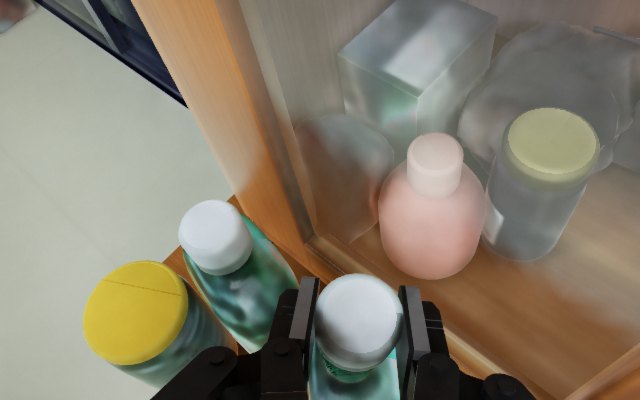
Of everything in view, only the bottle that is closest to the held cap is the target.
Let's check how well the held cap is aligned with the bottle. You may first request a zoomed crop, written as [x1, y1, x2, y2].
[280, 250, 430, 400]
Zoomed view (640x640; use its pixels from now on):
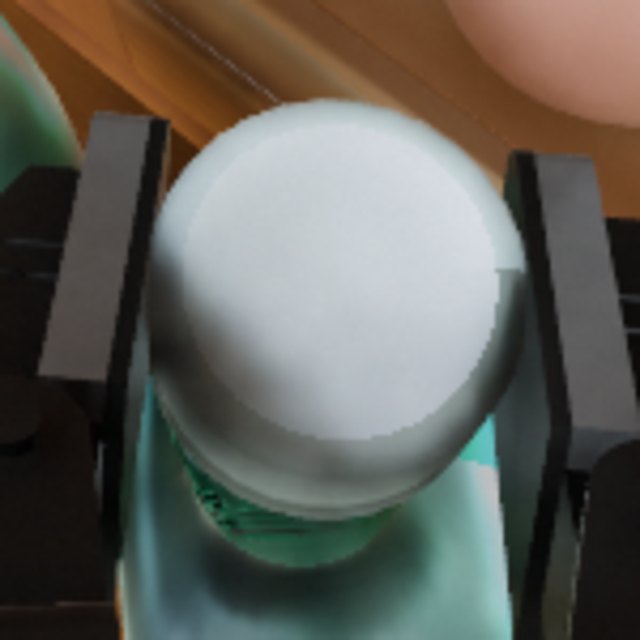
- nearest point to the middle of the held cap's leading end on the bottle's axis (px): (263, 346)
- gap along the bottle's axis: 14.3 mm
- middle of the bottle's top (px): (279, 391)
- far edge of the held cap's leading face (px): (271, 172)
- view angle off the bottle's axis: 17°
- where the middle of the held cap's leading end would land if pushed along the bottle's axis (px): (333, 383)

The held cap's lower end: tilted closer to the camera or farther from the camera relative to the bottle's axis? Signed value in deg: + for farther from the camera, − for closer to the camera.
8

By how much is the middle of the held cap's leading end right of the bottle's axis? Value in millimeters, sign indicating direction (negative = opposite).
5.1

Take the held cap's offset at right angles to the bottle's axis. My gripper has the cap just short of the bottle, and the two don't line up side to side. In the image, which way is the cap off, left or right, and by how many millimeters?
Right, 5.1 mm
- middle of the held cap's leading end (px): (320, 337)

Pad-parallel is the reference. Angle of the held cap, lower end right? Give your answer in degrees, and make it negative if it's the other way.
0
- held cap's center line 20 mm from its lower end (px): (336, 288)
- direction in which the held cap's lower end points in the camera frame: [0.00, 0.42, 0.91]
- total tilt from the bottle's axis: 10°
